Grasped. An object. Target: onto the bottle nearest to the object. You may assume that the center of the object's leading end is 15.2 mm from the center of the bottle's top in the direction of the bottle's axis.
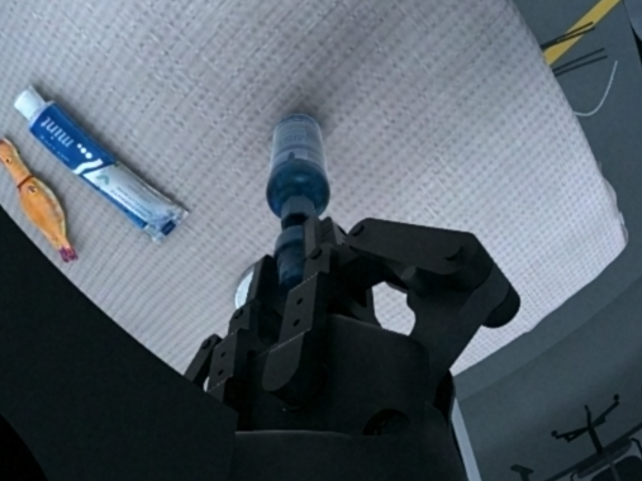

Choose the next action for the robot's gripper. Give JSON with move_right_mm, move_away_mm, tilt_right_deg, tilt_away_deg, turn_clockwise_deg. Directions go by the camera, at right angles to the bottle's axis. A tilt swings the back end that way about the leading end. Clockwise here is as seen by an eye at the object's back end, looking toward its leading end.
{"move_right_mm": -0.9, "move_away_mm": -1.6, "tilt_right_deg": 1, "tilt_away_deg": 10, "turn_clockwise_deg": 0}
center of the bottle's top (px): [298, 226]
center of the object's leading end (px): [300, 246]
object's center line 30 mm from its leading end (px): [298, 278]
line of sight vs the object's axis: 27 degrees
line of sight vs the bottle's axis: 35 degrees
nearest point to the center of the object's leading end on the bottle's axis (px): [298, 243]
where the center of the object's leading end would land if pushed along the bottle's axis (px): [300, 228]
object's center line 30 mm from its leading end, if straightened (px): [300, 287]
